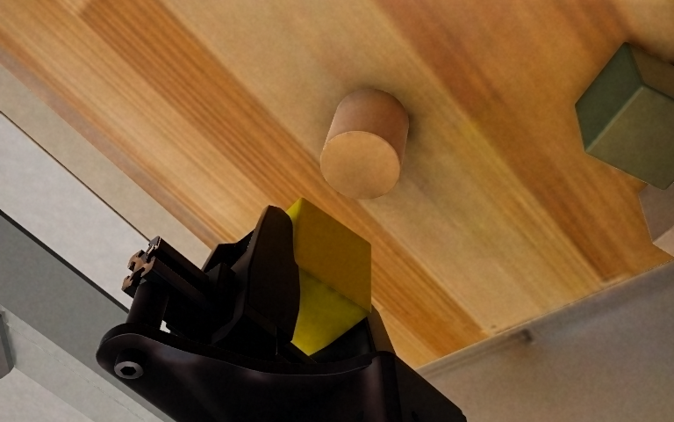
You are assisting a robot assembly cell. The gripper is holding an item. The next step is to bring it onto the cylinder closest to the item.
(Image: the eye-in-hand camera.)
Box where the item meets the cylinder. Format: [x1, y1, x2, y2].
[140, 80, 480, 420]
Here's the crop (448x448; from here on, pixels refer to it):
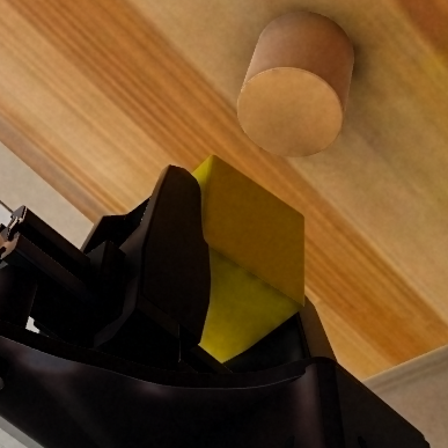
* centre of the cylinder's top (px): (289, 115)
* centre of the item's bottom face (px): (220, 219)
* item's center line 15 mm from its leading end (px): (215, 265)
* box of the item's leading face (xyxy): [135, 150, 307, 280]
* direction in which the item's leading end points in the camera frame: [0.04, -0.62, 0.78]
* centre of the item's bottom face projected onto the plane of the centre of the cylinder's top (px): (248, 132)
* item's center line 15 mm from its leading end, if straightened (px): (206, 264)

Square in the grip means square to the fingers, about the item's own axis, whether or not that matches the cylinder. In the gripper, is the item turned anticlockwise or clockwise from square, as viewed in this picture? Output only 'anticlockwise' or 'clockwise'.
anticlockwise

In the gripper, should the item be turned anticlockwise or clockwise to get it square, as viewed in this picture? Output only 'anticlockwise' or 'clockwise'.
clockwise

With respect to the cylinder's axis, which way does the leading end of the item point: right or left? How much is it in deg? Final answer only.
7° left

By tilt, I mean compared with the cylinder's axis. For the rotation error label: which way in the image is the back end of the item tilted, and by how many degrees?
Right, 7°

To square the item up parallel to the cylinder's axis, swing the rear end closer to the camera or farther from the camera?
farther

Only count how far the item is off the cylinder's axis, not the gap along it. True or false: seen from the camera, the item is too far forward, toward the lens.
False

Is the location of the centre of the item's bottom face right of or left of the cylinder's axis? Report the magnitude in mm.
9.1 mm left
